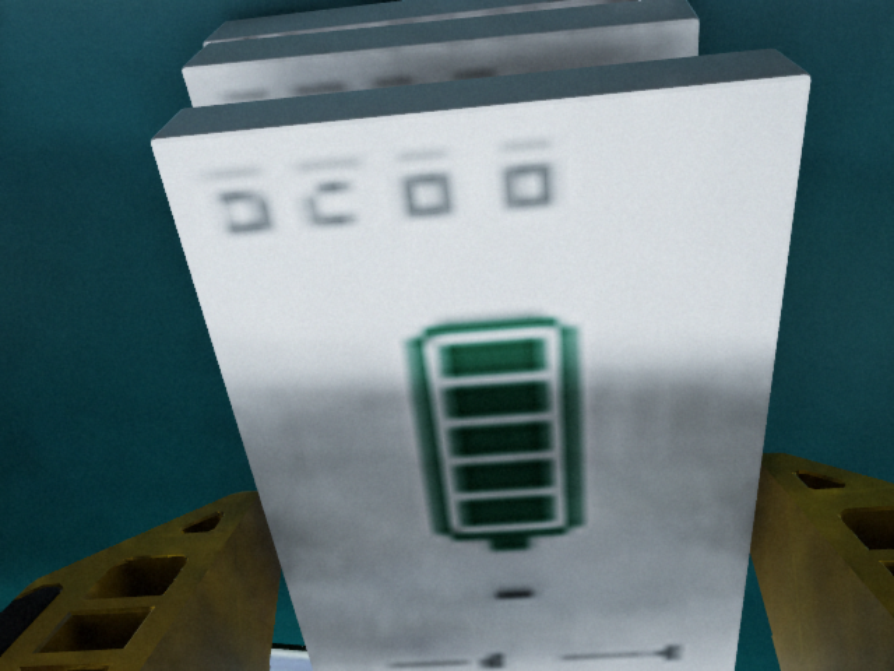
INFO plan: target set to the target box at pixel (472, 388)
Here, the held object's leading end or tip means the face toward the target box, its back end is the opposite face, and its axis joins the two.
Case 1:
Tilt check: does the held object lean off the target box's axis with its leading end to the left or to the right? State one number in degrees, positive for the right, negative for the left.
-2.9
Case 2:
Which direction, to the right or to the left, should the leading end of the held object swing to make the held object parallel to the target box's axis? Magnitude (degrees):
2.9° right
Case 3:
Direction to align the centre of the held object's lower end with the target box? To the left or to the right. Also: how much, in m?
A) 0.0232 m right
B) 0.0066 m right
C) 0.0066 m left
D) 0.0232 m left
C
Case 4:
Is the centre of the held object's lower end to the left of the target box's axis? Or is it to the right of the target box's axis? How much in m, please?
0.0066 m right
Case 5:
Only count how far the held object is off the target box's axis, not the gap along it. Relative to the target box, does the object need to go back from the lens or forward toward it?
Back from the lens, 0.7 mm.
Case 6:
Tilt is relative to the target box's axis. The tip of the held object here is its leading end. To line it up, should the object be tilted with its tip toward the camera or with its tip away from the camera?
Tilt it 3.8° with its tip toward the camera.
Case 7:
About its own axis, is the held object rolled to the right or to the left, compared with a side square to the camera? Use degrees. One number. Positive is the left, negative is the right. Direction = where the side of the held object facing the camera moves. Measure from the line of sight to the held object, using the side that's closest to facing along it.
1.5
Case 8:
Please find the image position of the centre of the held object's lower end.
[504, 463]
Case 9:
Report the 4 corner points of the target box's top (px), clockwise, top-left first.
[176, 65], [703, 14], [665, 598], [339, 601]
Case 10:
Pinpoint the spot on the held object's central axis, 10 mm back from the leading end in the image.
[506, 504]
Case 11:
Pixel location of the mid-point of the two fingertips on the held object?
[506, 500]
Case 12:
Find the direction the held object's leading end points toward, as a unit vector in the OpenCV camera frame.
[0.02, -0.53, 0.85]
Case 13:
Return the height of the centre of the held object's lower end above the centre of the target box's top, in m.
0.0207
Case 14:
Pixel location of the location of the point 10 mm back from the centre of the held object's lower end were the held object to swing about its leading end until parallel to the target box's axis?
[503, 507]
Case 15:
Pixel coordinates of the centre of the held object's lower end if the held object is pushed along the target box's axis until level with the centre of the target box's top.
[506, 387]
